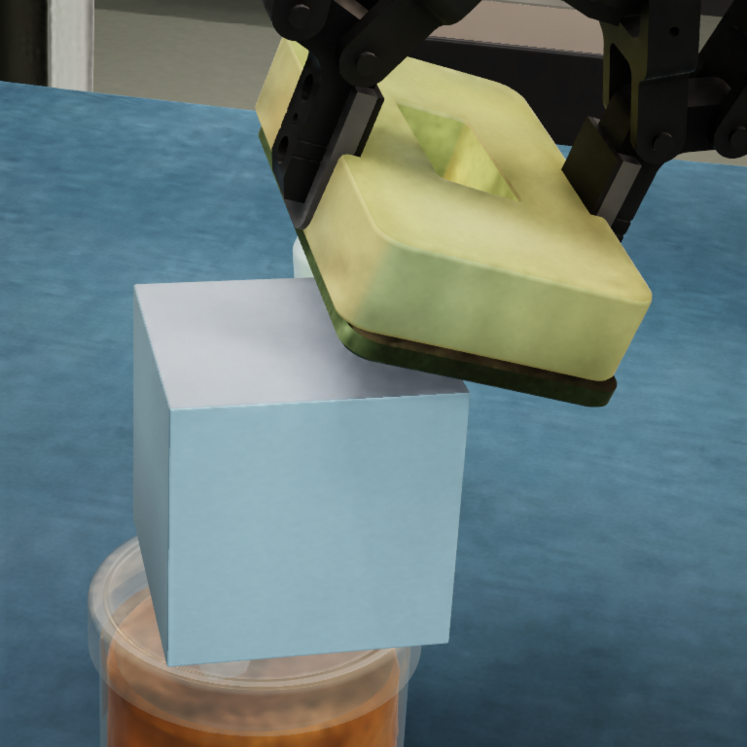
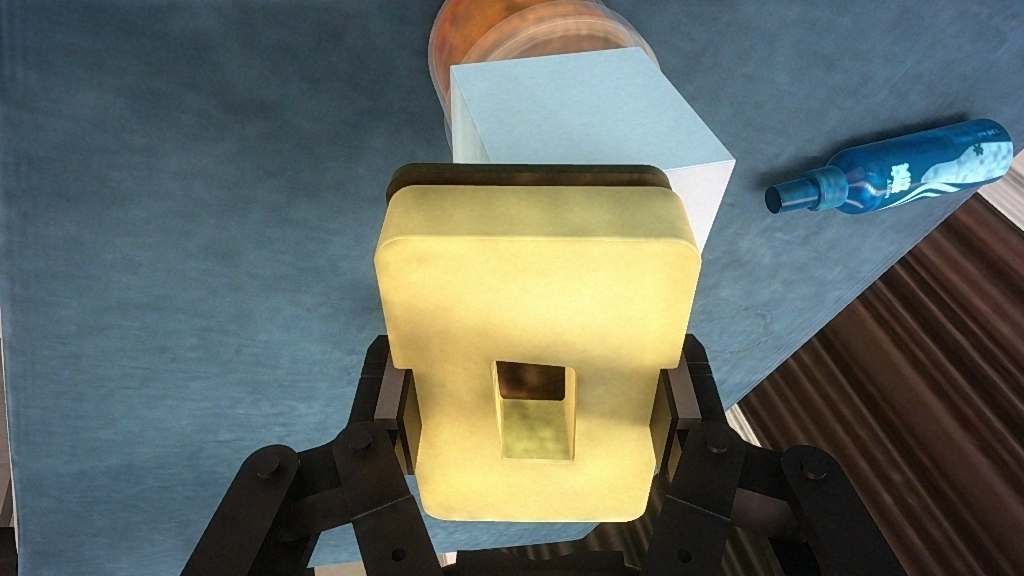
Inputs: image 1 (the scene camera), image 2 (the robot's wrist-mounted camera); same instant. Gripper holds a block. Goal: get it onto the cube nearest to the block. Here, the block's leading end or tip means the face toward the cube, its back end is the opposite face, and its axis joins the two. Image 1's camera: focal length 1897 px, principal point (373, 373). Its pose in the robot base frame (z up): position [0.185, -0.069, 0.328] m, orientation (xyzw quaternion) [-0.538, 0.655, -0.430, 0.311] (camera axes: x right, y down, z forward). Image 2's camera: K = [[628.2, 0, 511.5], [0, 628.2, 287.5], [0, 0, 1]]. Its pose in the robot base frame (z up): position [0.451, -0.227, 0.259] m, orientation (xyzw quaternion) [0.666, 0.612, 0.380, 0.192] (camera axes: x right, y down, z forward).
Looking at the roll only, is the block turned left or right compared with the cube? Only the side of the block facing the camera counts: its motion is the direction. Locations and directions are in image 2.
Left

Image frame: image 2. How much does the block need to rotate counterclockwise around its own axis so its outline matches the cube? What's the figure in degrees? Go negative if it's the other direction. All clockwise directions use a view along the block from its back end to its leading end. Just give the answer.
-2
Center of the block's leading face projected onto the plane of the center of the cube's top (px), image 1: (416, 327)
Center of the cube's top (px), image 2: (606, 265)
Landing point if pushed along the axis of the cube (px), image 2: (512, 284)
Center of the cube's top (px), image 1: (293, 335)

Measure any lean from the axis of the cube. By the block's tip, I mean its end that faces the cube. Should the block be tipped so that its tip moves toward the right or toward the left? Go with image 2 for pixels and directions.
Its tip should move toward the left.

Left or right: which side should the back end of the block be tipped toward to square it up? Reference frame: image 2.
Right
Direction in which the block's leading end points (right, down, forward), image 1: [-0.36, 0.81, 0.47]
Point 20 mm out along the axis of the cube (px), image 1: (297, 258)

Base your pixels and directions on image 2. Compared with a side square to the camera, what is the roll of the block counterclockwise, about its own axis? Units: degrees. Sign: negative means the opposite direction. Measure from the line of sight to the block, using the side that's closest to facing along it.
-1
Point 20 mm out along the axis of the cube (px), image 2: (631, 312)
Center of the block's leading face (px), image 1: (421, 261)
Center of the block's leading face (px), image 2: (528, 328)
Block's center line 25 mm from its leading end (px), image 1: (461, 172)

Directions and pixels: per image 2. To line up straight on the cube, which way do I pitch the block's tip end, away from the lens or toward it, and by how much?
Toward the lens, 14°
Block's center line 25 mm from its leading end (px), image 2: (529, 394)
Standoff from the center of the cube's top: 18 mm

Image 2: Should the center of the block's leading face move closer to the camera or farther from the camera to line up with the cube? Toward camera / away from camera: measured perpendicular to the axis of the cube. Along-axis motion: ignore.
Farther

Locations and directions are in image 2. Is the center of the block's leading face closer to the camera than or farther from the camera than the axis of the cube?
Closer
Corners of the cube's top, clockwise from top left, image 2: (502, 194), (738, 158), (680, 315), (496, 352)
